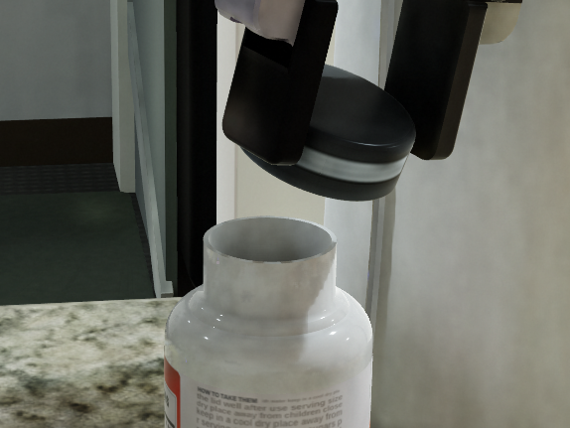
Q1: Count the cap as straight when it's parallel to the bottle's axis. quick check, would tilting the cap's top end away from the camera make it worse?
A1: no
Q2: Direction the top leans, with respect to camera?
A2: Toward the camera.
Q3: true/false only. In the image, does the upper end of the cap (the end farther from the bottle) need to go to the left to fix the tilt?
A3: true
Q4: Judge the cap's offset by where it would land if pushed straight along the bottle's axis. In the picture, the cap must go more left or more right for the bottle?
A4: More left
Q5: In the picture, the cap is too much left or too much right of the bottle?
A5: Too much right
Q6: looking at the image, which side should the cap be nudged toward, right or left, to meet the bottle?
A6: left
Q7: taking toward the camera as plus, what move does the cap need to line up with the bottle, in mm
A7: -3.1 mm
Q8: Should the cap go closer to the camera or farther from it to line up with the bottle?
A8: Farther
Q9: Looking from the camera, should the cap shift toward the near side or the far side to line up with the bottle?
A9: Far side
